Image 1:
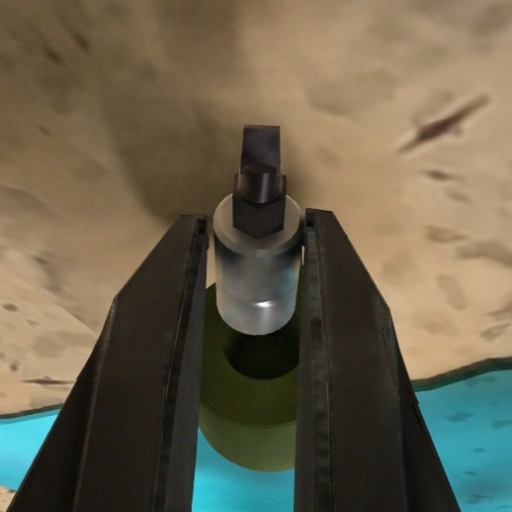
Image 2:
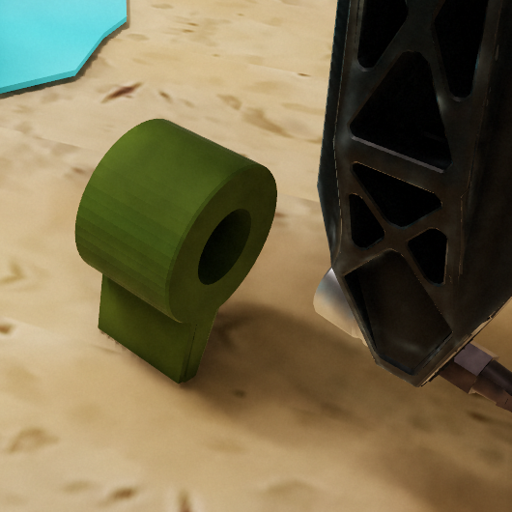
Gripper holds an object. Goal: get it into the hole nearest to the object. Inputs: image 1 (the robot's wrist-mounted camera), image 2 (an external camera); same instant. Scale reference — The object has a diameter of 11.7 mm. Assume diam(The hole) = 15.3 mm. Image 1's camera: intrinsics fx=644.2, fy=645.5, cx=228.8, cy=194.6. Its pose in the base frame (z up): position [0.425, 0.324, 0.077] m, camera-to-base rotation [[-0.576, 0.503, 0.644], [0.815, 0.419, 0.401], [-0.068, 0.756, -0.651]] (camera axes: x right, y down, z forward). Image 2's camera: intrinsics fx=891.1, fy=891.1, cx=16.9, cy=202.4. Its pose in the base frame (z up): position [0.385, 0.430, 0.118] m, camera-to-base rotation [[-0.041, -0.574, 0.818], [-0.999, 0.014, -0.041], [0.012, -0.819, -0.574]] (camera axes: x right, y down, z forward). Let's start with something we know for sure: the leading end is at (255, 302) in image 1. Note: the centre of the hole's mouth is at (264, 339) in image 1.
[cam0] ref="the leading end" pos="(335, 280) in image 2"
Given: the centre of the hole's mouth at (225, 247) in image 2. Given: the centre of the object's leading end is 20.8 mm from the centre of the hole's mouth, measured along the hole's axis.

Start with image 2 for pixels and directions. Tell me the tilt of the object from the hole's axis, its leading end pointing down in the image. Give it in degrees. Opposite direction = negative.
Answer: -4
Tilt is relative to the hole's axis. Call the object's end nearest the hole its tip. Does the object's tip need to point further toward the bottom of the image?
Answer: Yes
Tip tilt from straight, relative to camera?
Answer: 2° away from the camera.
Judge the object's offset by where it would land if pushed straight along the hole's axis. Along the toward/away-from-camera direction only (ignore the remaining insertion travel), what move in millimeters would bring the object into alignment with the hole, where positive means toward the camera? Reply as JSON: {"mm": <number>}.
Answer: {"mm": -3}
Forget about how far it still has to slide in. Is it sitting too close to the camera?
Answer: Yes
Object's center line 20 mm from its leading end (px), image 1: (258, 215)
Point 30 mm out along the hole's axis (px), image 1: (253, 238)
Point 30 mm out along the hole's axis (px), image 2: (379, 333)
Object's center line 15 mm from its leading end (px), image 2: (418, 333)
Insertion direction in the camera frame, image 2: [-0.68, -0.43, 0.60]
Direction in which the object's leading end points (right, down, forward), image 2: [-0.62, -0.48, 0.62]
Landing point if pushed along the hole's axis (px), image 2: (229, 224)
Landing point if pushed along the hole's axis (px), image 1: (262, 365)
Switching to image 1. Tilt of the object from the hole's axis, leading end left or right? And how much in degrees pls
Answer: Left, 5 degrees
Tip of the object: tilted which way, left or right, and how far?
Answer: 5° to the left
